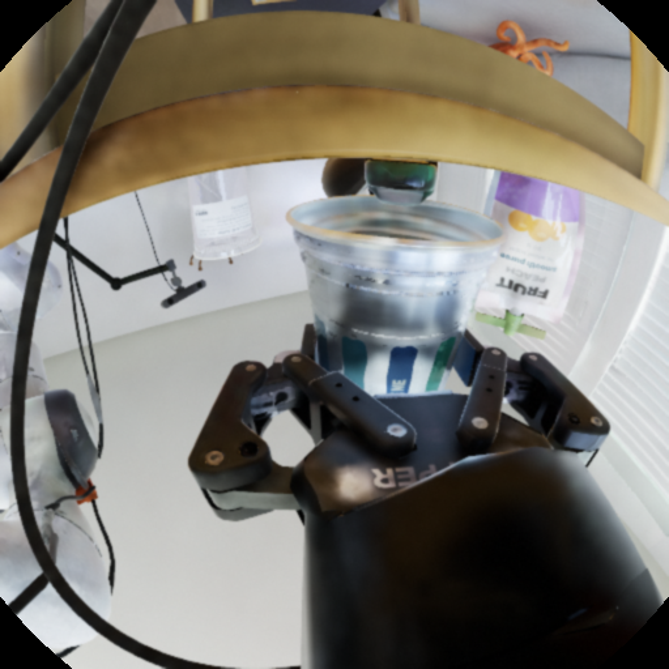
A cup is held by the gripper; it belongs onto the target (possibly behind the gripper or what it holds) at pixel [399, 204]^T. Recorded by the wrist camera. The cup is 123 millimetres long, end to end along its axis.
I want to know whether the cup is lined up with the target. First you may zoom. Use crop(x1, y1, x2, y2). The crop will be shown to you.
crop(240, 110, 550, 420)
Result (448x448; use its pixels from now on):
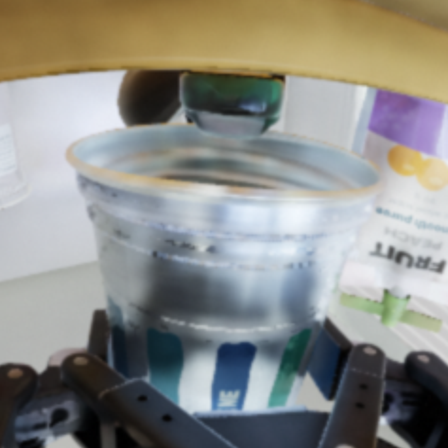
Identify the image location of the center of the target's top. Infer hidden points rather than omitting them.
(230, 136)
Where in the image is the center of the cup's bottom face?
(227, 144)
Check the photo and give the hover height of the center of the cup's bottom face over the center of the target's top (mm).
2.1
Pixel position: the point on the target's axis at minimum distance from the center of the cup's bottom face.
(230, 143)
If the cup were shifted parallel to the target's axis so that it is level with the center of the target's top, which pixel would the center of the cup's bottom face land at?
(228, 137)
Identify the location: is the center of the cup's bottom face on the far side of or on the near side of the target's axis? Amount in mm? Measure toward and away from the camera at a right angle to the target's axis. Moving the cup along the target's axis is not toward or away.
Unclear from this view: probably between 9.0 mm to the near side and 5.0 mm to the far side. I'd look again from closer, or from another side.
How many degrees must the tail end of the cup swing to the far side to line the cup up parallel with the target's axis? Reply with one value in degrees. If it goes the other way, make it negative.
1
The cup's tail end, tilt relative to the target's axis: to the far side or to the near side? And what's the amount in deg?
1° to the near side
